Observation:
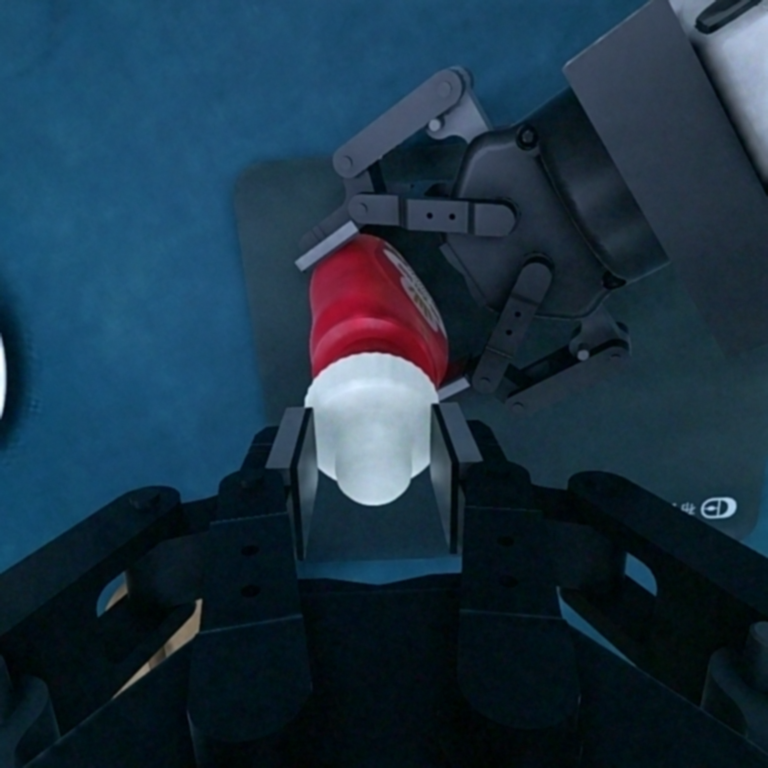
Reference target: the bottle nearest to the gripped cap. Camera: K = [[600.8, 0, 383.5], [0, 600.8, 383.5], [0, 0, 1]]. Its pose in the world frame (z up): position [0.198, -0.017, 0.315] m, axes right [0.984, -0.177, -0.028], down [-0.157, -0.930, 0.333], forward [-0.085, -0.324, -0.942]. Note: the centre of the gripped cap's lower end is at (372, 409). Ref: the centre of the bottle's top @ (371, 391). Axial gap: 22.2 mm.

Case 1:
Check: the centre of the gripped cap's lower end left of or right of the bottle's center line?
Right
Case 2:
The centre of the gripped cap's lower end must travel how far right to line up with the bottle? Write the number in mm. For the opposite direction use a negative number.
-0.9
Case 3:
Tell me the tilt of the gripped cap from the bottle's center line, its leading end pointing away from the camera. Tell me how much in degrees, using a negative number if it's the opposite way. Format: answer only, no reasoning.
-14
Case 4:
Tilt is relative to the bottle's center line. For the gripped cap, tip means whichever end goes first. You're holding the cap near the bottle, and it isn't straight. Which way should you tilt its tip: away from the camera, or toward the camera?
away
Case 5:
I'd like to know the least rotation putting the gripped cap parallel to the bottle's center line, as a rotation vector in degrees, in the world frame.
[-14, -1, 0]
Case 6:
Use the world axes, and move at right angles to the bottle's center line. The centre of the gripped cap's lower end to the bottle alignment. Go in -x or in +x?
-x
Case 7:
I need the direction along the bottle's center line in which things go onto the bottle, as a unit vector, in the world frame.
[0.00, 0.00, -1.00]
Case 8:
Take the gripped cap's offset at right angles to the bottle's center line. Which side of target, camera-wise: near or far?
Near.
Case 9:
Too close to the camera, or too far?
Too close.
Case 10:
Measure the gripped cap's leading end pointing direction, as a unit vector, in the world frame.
[-0.02, 0.25, -0.97]
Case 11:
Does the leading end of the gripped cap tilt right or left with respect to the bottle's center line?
Left
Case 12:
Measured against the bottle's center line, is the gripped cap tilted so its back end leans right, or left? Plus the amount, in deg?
Right, 5 degrees
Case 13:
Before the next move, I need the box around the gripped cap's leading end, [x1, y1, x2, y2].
[305, 352, 438, 460]
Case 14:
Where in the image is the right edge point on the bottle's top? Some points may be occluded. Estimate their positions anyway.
(417, 397)
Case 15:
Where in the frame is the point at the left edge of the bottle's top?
(325, 385)
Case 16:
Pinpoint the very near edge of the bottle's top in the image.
(377, 347)
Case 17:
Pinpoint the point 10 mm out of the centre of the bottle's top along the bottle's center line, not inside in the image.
(369, 402)
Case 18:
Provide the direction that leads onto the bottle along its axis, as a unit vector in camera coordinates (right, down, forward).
[0.03, -0.33, 0.94]
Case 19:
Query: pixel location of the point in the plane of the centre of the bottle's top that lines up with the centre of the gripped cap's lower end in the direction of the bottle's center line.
(375, 384)
